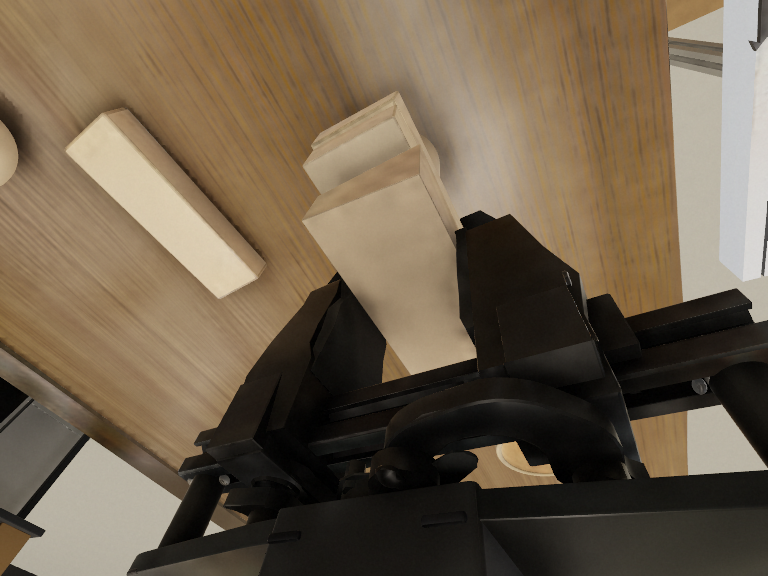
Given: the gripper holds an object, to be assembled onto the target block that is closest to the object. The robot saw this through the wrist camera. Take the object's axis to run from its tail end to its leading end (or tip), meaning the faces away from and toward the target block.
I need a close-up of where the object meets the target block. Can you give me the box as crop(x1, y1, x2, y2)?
crop(260, 10, 610, 360)
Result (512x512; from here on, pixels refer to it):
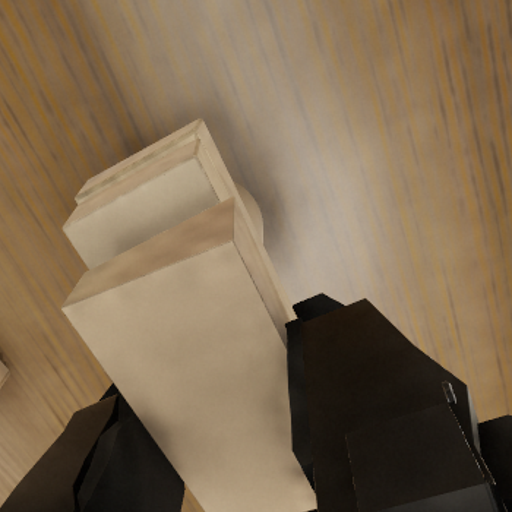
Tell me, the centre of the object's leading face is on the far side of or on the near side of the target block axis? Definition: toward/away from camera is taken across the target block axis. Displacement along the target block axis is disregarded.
Far side
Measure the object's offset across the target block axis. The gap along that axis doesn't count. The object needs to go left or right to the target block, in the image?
Left
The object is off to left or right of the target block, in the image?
Right
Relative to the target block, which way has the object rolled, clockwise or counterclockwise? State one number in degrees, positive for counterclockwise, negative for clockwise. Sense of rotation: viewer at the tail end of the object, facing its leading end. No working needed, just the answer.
-1
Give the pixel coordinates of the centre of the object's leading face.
(234, 377)
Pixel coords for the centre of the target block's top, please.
(201, 324)
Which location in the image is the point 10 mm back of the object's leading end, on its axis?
(232, 408)
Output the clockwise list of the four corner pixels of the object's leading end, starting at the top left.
(84, 271), (234, 195), (359, 466), (234, 503)
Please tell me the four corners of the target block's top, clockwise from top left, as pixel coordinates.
(58, 227), (195, 148), (323, 406), (205, 448)
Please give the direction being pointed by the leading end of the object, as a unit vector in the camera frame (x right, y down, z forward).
[0.11, -0.58, 0.81]
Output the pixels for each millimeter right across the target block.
4.8
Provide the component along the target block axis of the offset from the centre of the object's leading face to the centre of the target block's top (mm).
15.6 mm
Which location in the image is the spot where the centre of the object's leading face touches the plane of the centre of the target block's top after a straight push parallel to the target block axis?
(236, 337)
